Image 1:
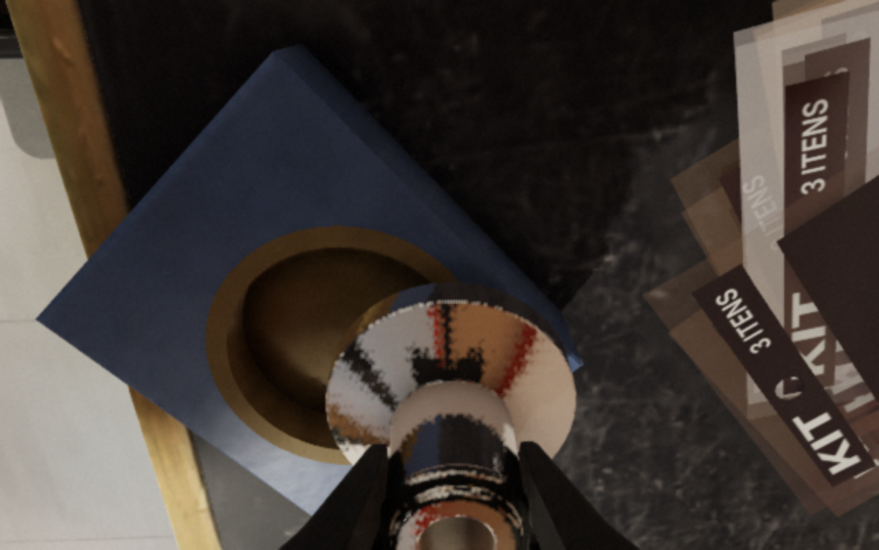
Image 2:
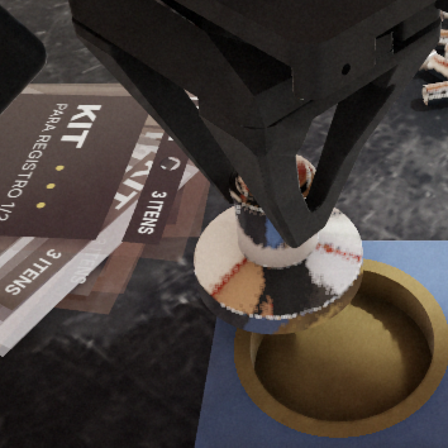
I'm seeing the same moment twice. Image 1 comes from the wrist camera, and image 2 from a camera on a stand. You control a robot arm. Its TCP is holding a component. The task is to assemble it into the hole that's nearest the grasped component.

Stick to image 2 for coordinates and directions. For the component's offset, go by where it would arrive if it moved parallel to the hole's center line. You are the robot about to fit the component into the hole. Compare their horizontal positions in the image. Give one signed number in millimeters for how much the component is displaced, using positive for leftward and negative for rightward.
+19 mm
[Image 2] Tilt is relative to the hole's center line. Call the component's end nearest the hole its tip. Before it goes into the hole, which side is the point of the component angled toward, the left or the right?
It's angled toward the left.
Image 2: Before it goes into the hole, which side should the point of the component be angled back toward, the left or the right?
It should be angled back toward the right.
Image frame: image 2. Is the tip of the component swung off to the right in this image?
No.
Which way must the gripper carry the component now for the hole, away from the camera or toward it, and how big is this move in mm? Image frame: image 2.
Toward the camera, 19 mm.
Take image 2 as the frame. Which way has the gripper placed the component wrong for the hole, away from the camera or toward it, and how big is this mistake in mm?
Away from the camera, 19 mm.
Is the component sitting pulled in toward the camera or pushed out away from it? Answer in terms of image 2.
Pushed out away from the camera, 19 mm.
